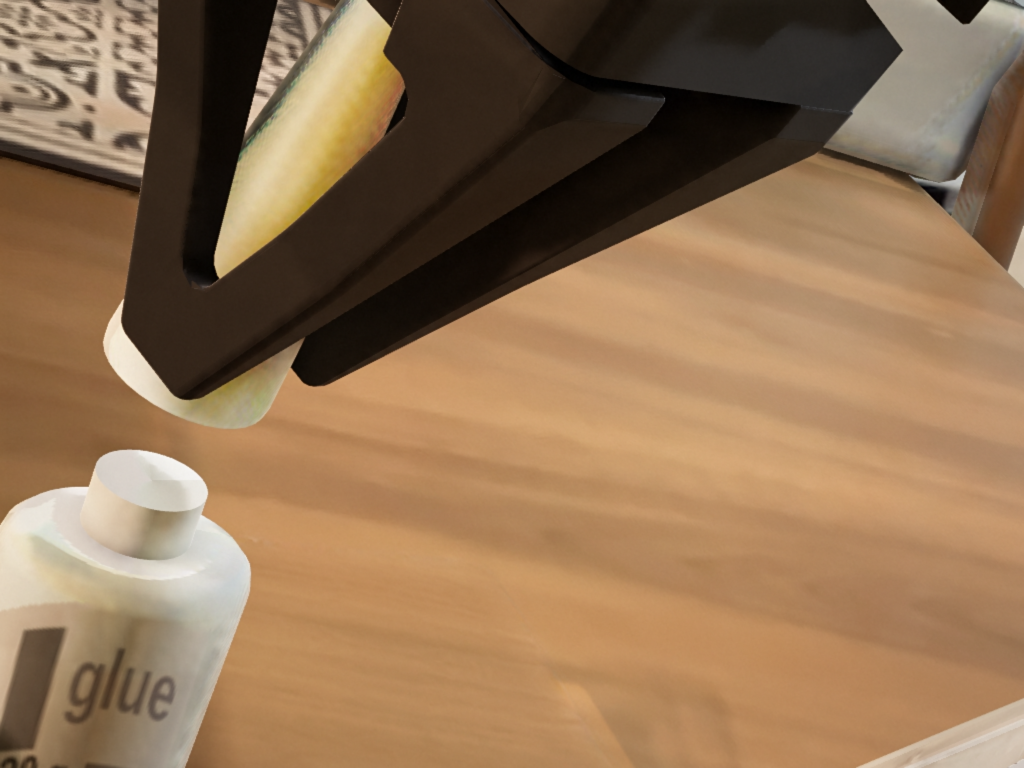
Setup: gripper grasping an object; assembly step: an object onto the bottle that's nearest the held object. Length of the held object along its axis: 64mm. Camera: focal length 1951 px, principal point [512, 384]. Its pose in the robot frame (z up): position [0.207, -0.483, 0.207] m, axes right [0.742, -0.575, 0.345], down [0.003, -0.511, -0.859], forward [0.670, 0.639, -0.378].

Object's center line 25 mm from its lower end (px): [268, 224]
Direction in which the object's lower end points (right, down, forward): [-0.49, 0.77, 0.41]

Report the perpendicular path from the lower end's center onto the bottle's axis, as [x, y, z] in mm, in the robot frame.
[-0.3, -0.7, 0.0]
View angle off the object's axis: 61.2°

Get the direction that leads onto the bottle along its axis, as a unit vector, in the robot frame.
[0.00, 0.00, -1.00]
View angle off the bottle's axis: 61.6°
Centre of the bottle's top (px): [152, 480]

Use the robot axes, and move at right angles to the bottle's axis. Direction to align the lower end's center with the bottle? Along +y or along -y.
-y

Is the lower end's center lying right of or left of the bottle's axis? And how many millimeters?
0.2 mm left
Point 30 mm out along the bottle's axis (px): [215, 287]
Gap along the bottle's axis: 16.4 mm
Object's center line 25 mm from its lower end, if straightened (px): [240, 207]
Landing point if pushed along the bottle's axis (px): [151, 477]

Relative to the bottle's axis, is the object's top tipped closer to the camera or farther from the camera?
Closer
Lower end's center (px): [185, 374]

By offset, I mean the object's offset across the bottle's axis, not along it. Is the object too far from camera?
Yes

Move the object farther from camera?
No

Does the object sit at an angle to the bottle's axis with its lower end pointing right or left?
Left

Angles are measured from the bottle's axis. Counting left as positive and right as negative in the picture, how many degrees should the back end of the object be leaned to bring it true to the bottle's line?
9.5°

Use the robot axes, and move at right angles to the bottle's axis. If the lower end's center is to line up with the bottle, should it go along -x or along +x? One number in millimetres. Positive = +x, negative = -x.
-0.3

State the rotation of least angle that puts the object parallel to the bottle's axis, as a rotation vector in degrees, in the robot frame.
[-9, -5, 0]
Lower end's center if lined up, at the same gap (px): [186, 376]
